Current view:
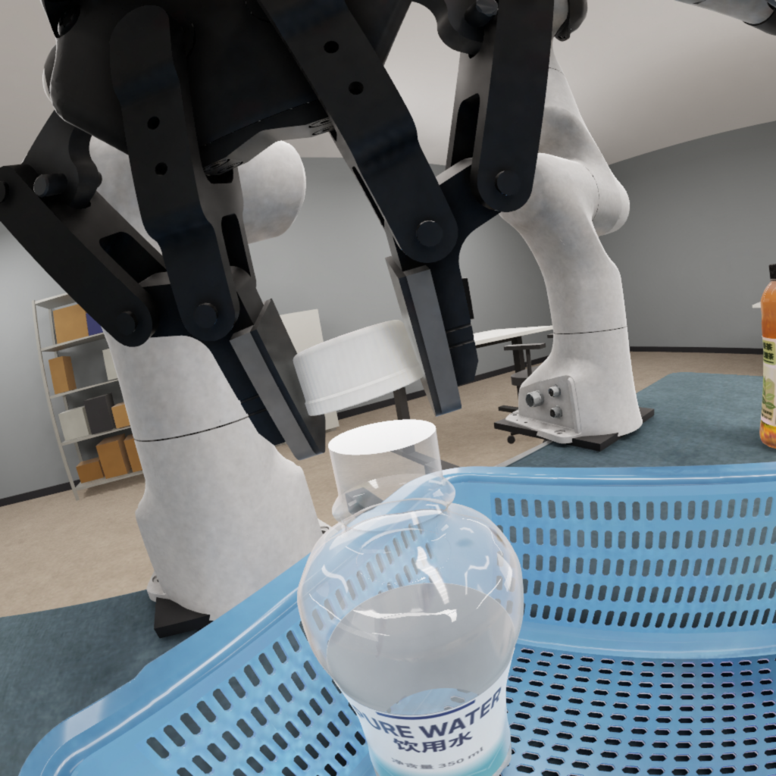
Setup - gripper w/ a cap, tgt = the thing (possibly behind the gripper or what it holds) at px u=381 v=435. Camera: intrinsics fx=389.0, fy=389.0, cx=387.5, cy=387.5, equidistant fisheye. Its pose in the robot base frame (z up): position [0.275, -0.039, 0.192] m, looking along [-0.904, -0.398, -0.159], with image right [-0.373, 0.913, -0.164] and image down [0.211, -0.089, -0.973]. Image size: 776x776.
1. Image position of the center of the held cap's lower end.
[366, 394]

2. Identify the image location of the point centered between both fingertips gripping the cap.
[368, 397]

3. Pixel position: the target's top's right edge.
[435, 425]

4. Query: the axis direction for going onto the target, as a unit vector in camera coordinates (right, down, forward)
[0.16, 0.97, 0.16]

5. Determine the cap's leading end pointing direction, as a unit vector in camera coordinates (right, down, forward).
[0.32, 0.94, 0.10]

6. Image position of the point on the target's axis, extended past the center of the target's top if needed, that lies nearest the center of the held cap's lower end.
[375, 400]

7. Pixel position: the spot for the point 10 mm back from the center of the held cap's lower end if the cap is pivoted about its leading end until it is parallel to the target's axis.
[359, 354]

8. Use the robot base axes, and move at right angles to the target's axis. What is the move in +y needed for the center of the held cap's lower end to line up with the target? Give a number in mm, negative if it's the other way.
6.3

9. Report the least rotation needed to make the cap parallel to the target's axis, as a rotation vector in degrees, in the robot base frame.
[-10, -1, 0]

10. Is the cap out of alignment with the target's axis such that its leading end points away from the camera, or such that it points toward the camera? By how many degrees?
4° toward

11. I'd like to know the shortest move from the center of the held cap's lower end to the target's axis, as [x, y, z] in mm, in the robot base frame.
[8.5, 6.3, 0.0]

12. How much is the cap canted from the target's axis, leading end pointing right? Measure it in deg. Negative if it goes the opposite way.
9

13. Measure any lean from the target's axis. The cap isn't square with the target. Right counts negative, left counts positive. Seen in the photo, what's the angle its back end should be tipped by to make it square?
-9°

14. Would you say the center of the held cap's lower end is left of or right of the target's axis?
Left

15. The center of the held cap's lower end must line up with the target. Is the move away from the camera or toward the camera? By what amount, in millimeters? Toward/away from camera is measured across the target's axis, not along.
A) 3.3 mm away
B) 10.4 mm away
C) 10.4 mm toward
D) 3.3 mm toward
C

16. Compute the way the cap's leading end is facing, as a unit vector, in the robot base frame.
[-0.01, 0.17, -0.98]
